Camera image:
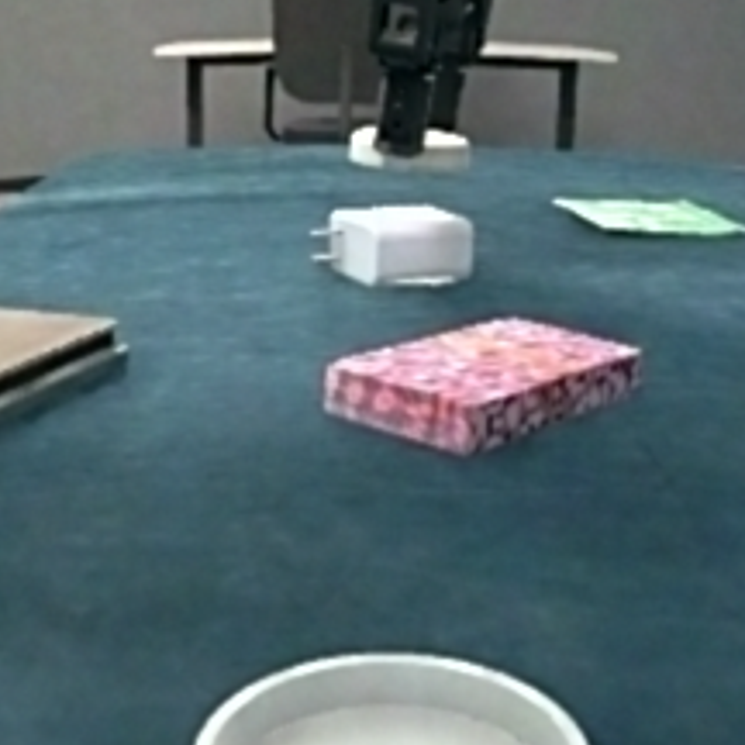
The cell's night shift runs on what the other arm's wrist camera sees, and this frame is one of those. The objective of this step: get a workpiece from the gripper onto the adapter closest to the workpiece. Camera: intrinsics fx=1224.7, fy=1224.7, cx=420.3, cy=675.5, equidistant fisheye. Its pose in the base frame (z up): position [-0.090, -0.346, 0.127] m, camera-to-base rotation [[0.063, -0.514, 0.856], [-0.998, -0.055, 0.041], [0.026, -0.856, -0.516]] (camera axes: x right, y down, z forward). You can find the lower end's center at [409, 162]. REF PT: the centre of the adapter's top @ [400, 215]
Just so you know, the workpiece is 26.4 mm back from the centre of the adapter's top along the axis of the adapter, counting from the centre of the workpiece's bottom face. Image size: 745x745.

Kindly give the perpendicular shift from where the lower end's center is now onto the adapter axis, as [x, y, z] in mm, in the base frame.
[5.1, 4.0, 0.0]

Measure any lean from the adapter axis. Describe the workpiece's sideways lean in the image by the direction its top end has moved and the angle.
Right, 3°

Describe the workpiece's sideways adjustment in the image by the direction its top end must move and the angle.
Left, 3°

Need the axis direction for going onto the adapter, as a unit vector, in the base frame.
[0.00, 0.00, -1.00]

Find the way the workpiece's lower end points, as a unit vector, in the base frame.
[0.03, 0.06, -1.00]

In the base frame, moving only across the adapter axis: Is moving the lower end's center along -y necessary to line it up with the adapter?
no
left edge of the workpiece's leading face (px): [349, 158]
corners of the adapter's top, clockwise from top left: [331, 211], [425, 205], [471, 219], [372, 225]
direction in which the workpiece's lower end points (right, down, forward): [-0.08, 0.84, 0.54]
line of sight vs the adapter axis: 80 degrees
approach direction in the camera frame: [-0.03, 0.86, 0.52]
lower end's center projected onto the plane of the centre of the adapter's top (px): [408, 217]
